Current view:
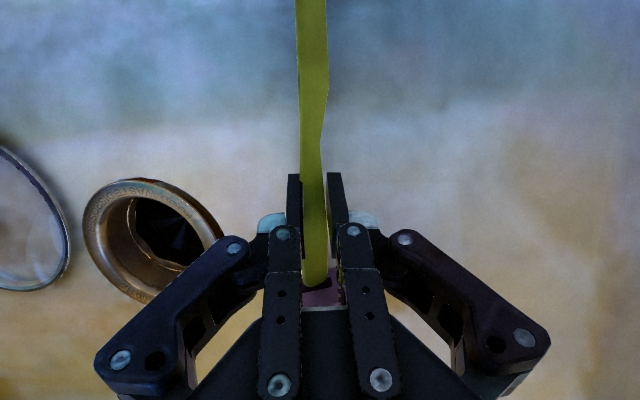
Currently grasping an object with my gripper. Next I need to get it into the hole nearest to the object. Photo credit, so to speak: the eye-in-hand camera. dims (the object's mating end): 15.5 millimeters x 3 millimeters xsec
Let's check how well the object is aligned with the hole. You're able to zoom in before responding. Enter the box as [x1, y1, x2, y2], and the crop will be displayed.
[240, 190, 380, 330]
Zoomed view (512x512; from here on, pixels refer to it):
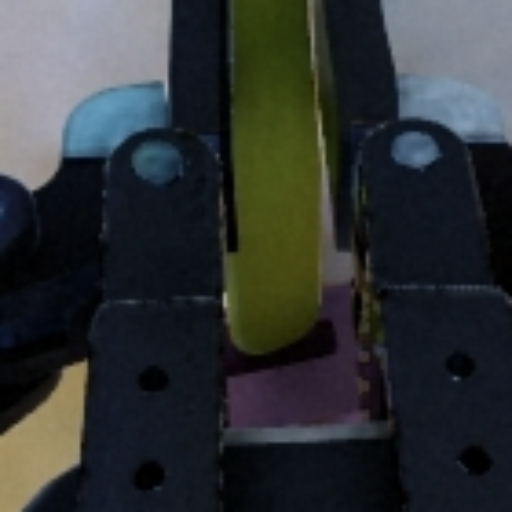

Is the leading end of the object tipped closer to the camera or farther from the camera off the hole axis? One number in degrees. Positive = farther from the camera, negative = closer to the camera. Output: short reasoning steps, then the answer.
Leading end at (275, 345)
50 mm back along its center line: (266, 45)
If it were straight, that would be at (231, 125)
The difference has a component of 87.5 px farther from the camera
At about 5.66 px/mm, that's 87.5 / 5.66 = 15.5 mm
Its back end leans asin(15.5 / 50) = 18° that way, so its leading end points closer to the camera
Final answer: -18

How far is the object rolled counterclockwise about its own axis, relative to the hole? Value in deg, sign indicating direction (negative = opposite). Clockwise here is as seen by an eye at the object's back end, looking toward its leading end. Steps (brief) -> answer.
Across its leading end, its midline runs from (242, 357) to (309, 333)
Matched to the hole, that would run from (238, 349) to (313, 341)
So it's rolled about 20° counterclockwise
Final answer: 20

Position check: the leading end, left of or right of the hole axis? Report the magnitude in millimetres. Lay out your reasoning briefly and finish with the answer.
Leading end at (275, 345), hole at (274, 348)
Gap along the axis ≈ 0.9 mm
Pushed straight in, it lands at (276, 348)
Its miss has a component of 1.6 px right
Scale that way ≈ 6.67 px/mm
Offset = 1.6 / 6.67 = 0.2 mm
Final answer: right, 0.2 mm

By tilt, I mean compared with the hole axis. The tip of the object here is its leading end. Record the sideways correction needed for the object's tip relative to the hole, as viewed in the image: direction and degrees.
Right, 8°
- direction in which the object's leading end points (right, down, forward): [0.02, 0.90, 0.43]
